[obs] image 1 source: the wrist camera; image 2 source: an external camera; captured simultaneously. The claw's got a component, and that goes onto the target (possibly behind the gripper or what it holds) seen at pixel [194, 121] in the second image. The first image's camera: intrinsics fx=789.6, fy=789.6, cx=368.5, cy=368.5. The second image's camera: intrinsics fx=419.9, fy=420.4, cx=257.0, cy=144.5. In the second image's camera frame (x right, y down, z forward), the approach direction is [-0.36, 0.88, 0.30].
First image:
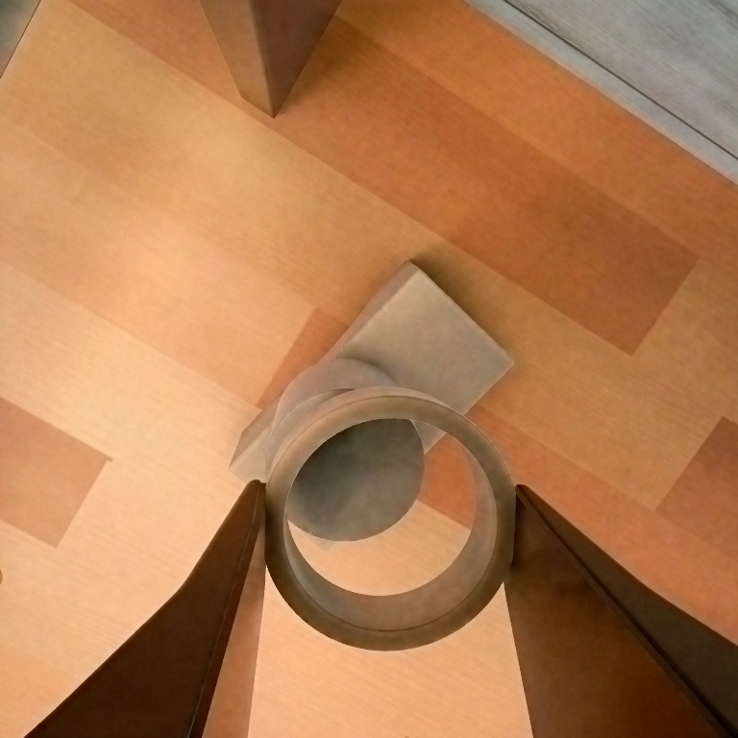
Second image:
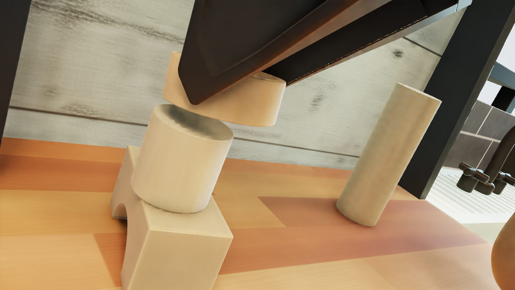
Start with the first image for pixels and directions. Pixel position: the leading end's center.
(382, 501)
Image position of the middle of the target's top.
(345, 467)
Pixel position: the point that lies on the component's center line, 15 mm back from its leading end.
(391, 524)
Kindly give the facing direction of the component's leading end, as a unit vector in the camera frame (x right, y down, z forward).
[-0.08, -0.07, 0.99]
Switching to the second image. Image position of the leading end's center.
(219, 109)
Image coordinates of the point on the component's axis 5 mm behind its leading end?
(222, 95)
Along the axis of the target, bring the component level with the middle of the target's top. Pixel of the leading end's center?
(213, 124)
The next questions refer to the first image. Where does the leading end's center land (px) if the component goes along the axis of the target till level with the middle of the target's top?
(380, 489)
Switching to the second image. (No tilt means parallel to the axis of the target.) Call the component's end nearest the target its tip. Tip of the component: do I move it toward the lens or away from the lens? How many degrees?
Away from the lens, 5°
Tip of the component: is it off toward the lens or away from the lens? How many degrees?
Toward the lens, 5°
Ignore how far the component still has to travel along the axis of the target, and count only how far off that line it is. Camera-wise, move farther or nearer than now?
Nearer
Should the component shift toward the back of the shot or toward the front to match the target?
Toward the front
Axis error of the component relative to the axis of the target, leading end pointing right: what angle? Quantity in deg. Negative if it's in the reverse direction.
6
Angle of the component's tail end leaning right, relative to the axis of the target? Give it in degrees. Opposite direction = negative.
-6
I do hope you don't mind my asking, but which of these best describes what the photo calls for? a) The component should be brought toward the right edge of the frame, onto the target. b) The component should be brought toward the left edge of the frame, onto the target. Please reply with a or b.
b
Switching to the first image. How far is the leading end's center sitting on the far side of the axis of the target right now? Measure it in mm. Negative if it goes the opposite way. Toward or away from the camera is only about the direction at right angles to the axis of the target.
4.9
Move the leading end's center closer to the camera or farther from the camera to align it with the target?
closer
